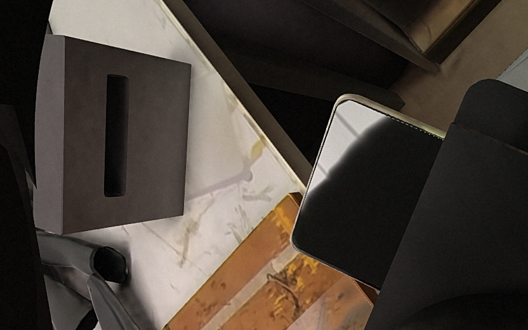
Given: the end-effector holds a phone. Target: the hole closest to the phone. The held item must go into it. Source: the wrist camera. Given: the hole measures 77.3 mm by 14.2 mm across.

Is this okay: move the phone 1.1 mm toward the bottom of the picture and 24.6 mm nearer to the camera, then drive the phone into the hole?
Not yet. That move goes the wrong way. Swing the phone's rear end 14° toward the top of the picture and 13° nearer to the camera, pivoting on its leading end. Twist it 4° clockwise, as seen from its rear end. Move the phone 1.1 mm toward the bottom of the picture and 24.6 mm further from the camera. Then push it straight in.

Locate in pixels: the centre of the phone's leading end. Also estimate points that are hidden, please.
[315, 170]

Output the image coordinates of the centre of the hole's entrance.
[116, 137]

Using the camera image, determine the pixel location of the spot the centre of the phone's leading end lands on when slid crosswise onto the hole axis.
[341, 178]

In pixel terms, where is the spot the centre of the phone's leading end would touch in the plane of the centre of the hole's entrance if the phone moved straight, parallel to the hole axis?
[75, 127]
